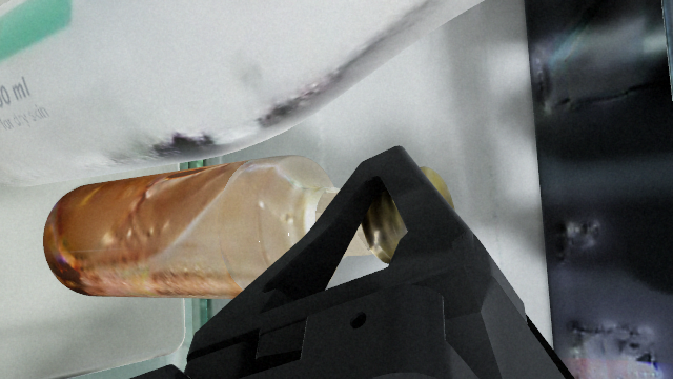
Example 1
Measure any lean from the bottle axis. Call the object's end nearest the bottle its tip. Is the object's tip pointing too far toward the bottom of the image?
Yes
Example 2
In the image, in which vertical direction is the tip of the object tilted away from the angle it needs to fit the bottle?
Down
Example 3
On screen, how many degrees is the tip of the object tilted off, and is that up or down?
7°, down
